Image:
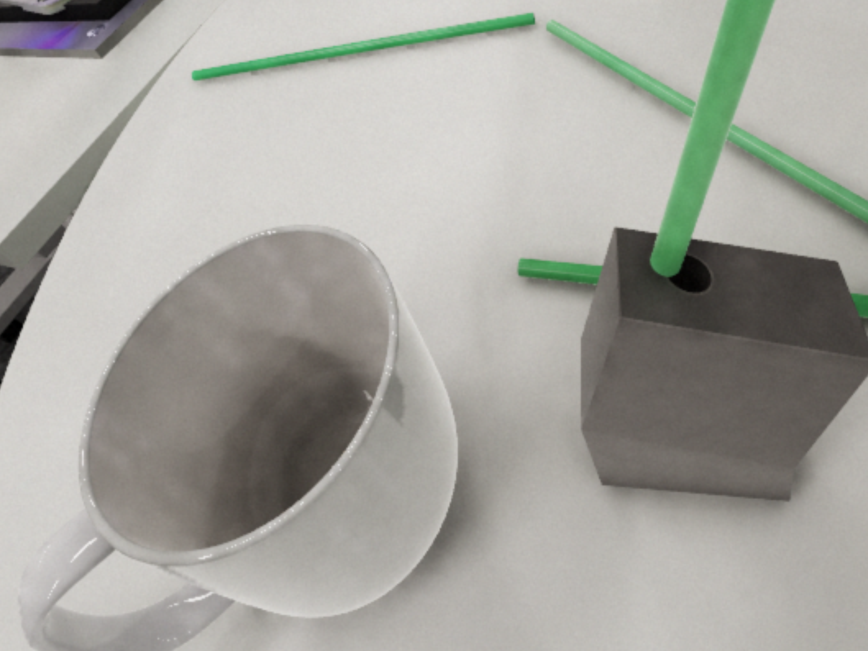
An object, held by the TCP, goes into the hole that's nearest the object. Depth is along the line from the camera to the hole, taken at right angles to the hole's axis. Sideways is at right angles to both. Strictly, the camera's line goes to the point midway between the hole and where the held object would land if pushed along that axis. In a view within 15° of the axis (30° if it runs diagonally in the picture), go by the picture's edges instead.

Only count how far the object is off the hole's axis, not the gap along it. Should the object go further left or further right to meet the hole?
right

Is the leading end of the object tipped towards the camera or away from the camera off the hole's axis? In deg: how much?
8° away

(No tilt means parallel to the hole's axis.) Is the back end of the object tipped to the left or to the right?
left

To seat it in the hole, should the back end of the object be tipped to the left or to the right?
right
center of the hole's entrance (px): x=687, y=272
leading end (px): x=665, y=263
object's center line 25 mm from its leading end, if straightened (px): x=691, y=195
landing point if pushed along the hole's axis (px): x=664, y=266
